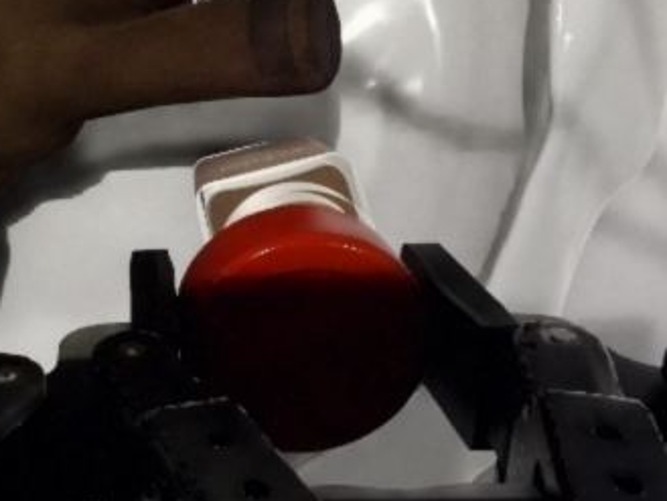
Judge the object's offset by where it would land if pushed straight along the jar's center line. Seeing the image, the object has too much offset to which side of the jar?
The left
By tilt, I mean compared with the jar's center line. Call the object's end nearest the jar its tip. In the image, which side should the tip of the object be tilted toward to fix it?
Right
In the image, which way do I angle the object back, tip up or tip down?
Tip down
